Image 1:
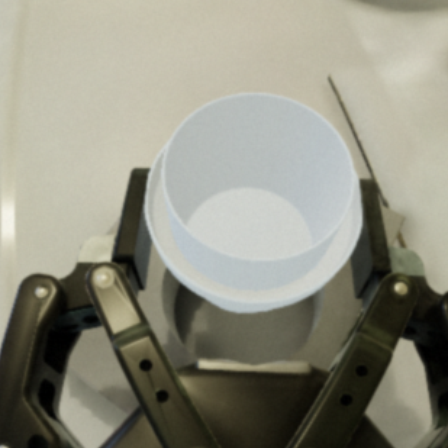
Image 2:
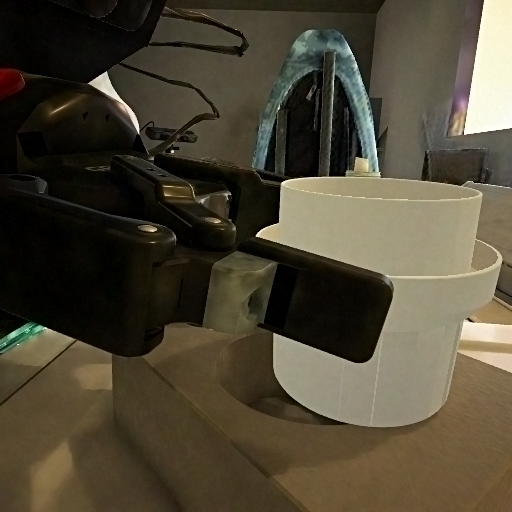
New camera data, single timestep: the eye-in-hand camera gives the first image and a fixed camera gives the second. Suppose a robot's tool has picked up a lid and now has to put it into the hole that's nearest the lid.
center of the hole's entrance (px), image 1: [242, 289]
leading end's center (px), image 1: [247, 246]
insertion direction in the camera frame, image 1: [0.01, 0.51, 0.86]
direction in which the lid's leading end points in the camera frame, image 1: [-0.06, 0.50, 0.87]
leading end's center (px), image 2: [356, 372]
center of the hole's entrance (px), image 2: [306, 367]
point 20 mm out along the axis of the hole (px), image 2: [310, 316]
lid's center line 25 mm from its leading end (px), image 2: [363, 306]
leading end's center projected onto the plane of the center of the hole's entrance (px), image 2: [355, 381]
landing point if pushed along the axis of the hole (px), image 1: [247, 249]

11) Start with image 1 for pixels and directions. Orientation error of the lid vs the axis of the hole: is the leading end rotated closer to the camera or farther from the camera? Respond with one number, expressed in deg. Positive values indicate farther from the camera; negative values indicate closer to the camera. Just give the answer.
0.9

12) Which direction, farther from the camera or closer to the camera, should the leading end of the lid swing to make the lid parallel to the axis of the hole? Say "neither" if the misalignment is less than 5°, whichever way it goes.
neither

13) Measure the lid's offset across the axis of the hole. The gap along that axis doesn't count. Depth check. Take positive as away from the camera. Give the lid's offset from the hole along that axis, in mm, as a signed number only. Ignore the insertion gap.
+17.9

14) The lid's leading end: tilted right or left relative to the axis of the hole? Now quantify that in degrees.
3.8° left

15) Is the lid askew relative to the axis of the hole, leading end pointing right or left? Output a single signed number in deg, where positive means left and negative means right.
3.8

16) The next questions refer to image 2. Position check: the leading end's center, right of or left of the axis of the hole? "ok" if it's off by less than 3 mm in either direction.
right

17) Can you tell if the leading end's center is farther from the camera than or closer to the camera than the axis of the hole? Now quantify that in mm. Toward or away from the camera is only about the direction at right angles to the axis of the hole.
3.9 mm closer

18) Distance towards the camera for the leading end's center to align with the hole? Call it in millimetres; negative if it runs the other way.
-3.9
